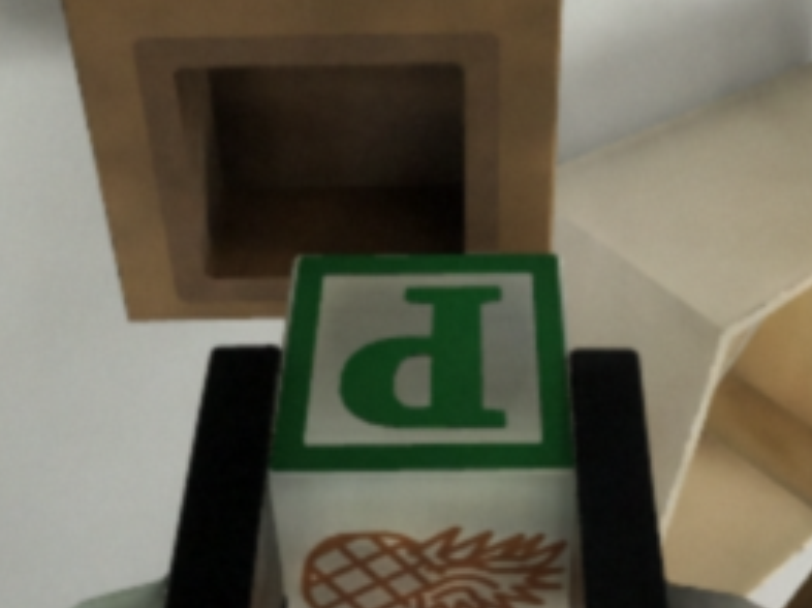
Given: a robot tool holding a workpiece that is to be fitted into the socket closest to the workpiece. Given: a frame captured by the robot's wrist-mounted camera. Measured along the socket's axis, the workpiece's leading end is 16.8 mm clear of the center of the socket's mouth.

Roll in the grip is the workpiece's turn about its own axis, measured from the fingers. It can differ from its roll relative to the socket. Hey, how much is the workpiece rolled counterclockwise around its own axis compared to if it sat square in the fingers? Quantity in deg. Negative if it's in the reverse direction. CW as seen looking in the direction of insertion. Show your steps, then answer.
Across its leading end, its midline runs from (303, 344) to (558, 341)
Square in the fingers, that would run from (303, 343) to (558, 341)
So it's rolled about 0°
So: 0

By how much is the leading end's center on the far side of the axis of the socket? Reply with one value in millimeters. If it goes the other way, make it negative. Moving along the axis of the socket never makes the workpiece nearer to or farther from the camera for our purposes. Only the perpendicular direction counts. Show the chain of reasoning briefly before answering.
Leading end at (431, 342), socket at (328, 176)
Gap along the axis ≈ 16.8 mm
Pushed straight in, it lands at (431, 243)
Its miss has a component of 62.4 px away from the camera
Scale that way ≈ 6.09 px/mm
Offset = 62.4 / 6.09 = 10.2 mm
So: 10.2

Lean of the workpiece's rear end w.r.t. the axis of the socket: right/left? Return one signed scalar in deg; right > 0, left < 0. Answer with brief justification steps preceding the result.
Leading end at (431, 342)
20 mm back along its center line: (427, 488)
If it were straight, that would be at (431, 487)
The difference has a component of 3.4 px left
At about 9.64 px/mm, that's 3.4 / 9.64 = 0.4 mm
Its rear end leans asin(0.4 / 20) = 1° that way, so its leading end points right
So: -1

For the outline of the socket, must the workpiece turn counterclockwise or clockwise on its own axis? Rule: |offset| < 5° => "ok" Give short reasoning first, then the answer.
Across its leading end, its midline runs from (303, 344) to (558, 341)
Matched to the socket, that would run from (303, 344) to (558, 341)
So it's rolled about 0°
So: ok

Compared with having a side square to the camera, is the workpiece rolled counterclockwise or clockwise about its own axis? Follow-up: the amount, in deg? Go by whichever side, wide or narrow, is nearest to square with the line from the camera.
Counterclockwise, 2°

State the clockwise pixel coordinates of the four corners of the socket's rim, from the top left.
(172, 67), (464, 62), (465, 273), (206, 279)

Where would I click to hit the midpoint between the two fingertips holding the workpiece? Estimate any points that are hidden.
(428, 401)

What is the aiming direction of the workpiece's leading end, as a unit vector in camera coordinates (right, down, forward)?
[-0.02, -0.57, 0.82]

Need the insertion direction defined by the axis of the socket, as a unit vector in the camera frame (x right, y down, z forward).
[-0.04, -0.56, 0.83]
